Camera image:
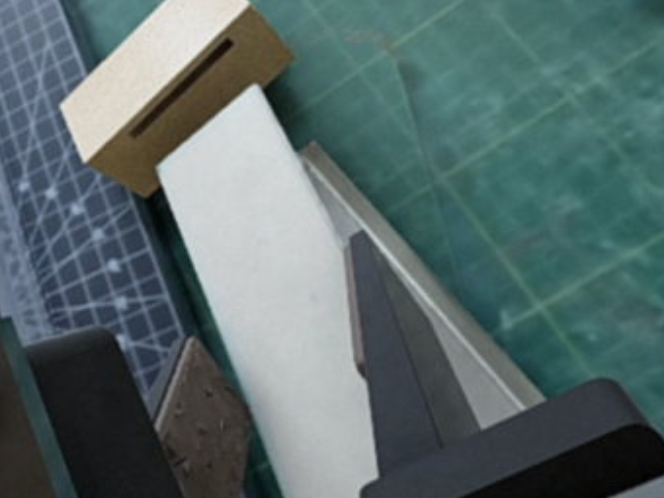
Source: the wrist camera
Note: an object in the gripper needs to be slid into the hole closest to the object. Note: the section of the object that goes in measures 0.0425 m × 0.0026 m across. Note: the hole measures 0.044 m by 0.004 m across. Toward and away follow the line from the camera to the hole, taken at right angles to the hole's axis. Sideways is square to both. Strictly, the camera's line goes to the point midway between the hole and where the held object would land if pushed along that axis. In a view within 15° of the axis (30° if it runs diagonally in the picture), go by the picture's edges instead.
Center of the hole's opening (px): (180, 89)
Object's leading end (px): (203, 126)
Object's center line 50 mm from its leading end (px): (274, 281)
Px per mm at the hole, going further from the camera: 2.4
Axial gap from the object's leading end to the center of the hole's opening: 16 mm
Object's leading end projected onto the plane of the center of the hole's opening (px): (182, 96)
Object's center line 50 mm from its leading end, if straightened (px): (290, 250)
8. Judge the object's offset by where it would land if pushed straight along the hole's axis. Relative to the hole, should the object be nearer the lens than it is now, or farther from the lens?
Nearer
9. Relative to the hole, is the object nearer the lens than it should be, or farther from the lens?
Farther
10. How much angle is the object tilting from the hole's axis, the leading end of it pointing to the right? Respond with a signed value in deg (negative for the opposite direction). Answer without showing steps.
+9
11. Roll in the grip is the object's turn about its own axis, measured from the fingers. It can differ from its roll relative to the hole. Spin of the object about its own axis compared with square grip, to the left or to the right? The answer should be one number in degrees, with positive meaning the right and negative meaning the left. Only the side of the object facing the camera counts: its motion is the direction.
-11
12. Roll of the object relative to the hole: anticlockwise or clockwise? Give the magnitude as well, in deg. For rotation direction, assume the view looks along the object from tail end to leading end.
Anticlockwise, 12°
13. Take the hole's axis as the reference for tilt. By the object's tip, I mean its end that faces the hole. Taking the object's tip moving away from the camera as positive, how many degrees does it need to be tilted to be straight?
12°
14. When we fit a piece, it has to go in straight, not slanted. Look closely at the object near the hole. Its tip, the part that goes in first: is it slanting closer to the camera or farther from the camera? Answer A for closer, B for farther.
A
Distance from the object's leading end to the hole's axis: 3 mm
